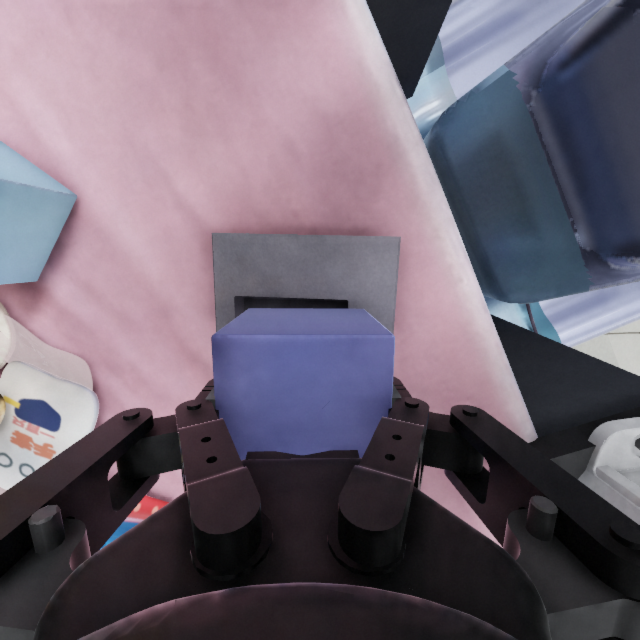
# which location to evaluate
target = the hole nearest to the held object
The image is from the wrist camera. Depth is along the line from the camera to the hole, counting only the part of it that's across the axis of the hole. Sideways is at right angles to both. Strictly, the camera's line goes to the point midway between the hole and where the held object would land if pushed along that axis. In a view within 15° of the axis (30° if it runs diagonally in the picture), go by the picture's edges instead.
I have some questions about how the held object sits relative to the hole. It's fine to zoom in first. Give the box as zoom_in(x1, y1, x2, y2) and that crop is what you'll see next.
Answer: zoom_in(180, 240, 440, 500)
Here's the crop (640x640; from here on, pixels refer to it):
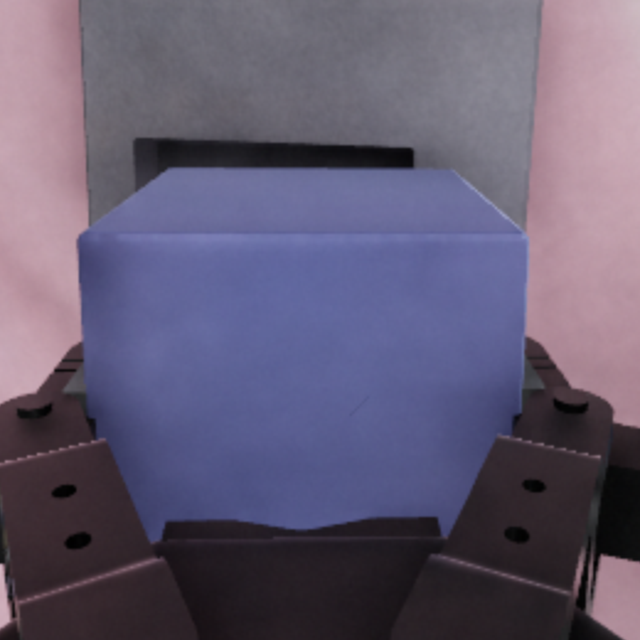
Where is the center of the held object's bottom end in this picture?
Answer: (311, 314)
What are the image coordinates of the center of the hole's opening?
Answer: (271, 287)
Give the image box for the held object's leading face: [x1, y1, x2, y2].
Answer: [166, 167, 454, 452]
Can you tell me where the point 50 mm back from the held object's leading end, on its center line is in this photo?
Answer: (307, 408)
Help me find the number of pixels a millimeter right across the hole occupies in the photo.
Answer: 4.0
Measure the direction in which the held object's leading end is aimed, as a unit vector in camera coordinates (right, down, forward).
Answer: [-0.03, -0.18, 0.98]
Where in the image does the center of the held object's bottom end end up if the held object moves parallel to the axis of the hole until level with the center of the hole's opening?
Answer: (314, 305)
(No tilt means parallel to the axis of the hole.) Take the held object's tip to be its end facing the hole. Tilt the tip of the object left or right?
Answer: Right
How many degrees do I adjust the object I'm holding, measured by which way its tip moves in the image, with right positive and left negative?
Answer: 5°
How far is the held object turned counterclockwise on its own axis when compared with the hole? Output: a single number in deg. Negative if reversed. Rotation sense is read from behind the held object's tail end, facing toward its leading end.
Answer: 1
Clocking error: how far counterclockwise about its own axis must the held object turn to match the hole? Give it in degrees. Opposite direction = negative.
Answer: -1
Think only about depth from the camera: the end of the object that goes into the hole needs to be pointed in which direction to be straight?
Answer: Toward the camera
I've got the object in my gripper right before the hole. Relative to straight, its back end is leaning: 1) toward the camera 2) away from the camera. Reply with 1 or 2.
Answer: 1
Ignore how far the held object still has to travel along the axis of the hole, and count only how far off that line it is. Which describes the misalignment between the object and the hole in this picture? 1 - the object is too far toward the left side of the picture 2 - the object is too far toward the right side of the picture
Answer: 2
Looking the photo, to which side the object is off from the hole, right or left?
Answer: Right
